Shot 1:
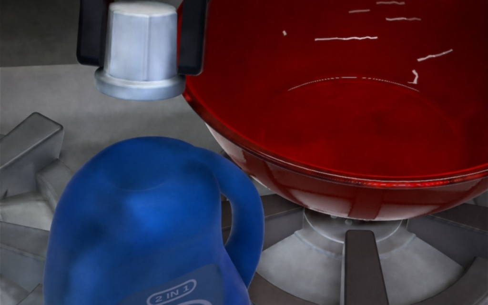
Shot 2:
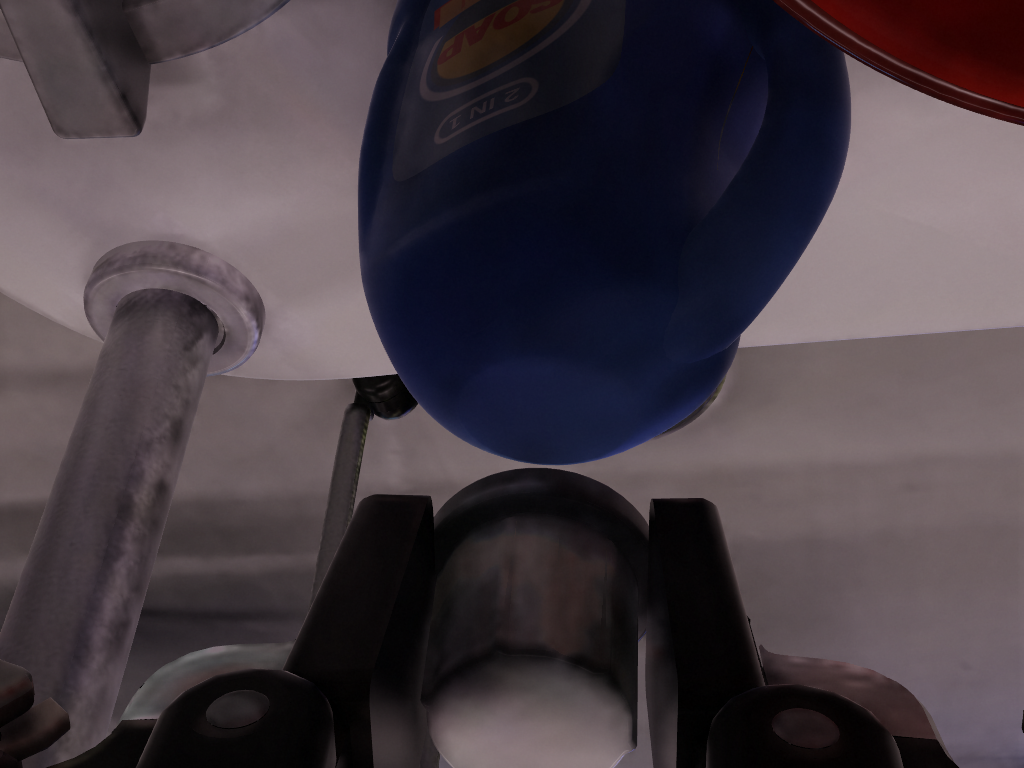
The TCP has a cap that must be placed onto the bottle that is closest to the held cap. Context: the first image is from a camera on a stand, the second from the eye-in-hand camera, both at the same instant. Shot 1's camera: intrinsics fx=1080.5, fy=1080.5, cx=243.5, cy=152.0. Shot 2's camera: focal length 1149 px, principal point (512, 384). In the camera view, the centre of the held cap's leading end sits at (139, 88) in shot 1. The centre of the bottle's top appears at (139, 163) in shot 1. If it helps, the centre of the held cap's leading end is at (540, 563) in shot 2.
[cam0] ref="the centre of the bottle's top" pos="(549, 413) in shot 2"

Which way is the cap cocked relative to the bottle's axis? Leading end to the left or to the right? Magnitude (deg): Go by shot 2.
0°
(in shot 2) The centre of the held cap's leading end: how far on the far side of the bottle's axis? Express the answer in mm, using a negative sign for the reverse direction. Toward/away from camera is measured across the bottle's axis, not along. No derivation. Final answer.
-5
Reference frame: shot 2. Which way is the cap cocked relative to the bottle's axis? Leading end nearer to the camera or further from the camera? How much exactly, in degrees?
further, 21°
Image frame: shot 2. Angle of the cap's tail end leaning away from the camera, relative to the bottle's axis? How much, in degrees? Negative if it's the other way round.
-21
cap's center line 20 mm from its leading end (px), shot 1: (142, 20)
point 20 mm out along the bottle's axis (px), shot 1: (136, 112)
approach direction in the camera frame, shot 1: [-0.02, 0.75, 0.66]
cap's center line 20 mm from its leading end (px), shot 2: (531, 698)
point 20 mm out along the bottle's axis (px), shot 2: (539, 551)
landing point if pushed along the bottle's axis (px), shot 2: (552, 387)
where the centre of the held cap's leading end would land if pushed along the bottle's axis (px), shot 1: (143, 152)
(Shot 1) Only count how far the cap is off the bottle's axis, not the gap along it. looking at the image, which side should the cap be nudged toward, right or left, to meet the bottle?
left
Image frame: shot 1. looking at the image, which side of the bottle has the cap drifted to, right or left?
right
